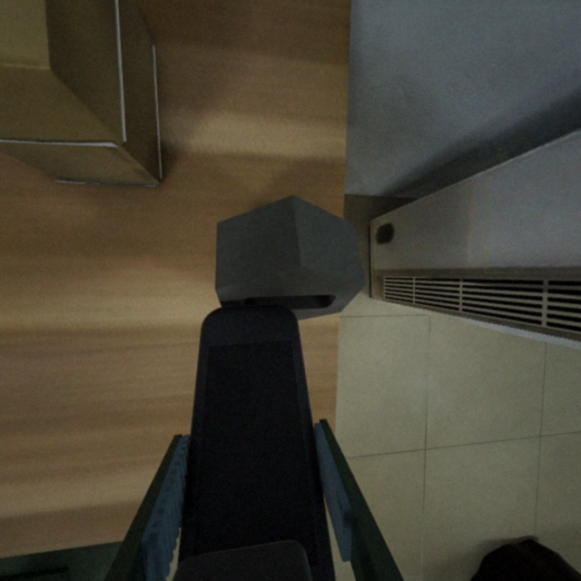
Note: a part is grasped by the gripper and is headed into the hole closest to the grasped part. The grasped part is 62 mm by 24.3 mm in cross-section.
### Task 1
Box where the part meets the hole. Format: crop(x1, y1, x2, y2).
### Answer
crop(100, 231, 450, 581)
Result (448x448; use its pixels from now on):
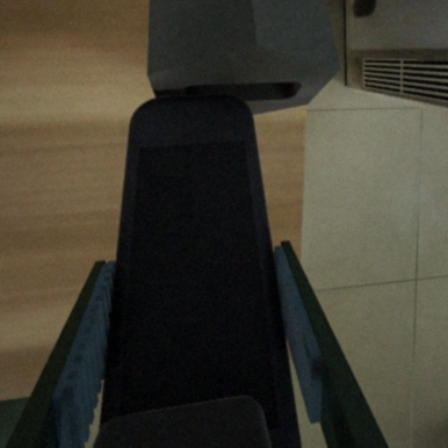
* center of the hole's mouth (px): (241, 92)
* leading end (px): (192, 102)
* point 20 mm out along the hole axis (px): (244, 127)
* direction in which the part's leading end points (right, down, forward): [-0.11, -0.81, 0.58]
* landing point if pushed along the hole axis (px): (192, 93)
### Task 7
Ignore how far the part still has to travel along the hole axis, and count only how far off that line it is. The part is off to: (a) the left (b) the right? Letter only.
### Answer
a
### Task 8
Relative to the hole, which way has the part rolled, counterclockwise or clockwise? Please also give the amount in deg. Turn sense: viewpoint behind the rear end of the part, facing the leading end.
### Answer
1° counterclockwise
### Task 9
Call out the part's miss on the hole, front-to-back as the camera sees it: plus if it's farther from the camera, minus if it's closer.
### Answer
-3.9 mm
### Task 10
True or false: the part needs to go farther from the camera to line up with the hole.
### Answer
True
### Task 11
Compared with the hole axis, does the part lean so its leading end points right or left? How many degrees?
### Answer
1° left
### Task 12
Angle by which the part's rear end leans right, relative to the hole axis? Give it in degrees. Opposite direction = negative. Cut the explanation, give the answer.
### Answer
+1
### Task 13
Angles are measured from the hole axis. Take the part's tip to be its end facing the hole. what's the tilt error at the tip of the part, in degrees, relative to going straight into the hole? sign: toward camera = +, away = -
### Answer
-13°
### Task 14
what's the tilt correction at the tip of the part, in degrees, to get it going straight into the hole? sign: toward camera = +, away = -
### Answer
+13°
